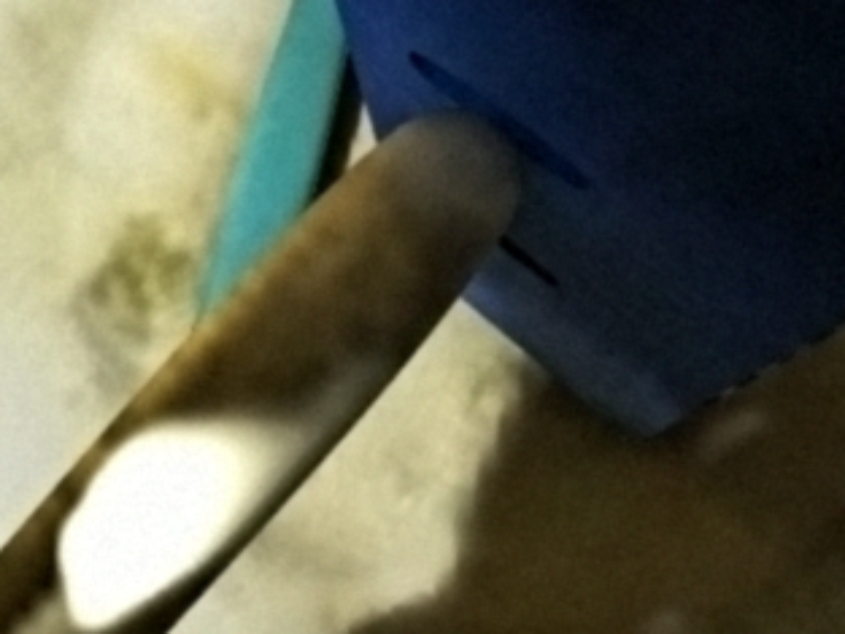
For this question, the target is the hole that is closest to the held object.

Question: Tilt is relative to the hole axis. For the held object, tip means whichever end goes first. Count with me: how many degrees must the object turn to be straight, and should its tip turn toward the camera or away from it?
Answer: 5 degrees, away from the camera.
